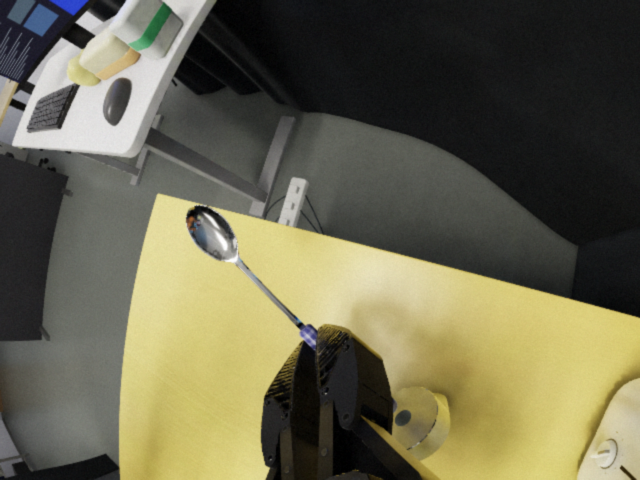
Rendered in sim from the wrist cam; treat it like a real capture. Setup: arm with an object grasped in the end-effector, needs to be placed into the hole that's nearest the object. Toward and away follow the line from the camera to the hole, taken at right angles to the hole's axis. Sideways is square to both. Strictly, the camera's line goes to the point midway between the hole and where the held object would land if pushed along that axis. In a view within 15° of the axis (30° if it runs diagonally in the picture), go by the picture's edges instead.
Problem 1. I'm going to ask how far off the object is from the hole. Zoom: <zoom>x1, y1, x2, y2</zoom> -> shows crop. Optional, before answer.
<zoom>350, 360, 450, 460</zoom>
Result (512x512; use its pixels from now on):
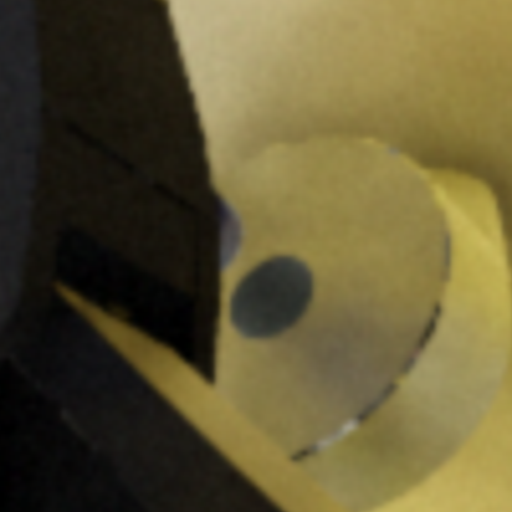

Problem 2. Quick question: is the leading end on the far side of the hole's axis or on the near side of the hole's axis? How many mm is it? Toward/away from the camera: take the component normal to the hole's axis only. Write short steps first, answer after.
Leading end at (222, 258), hole at (270, 297)
Gap along the axis ≈ 7.9 mm
Pushed straight in, it lands at (248, 280)
Its miss has a component of 28.3 px to the far side
Scale that way ≈ 4.71 px/mm
Offset = 28.3 / 4.71 = 6.0 mm
So: 6.0 mm to the far side

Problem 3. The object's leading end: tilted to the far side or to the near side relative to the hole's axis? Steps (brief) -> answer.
Leading end at (222, 258)
10 mm back along its center line: (182, 224)
If it were straight, that would be at (188, 228)
The difference has a component of 7.4 px to the far side
At about 4.64 px/mm, that's 7.4 / 4.64 = 1.6 mm
Its back end leans asin(1.6 / 10) = 9° that way, so its leading end points to the near side
So: Near side

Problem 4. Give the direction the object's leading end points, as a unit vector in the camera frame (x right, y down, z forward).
[0.68, 0.73, 0.09]

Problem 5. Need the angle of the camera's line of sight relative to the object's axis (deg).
52
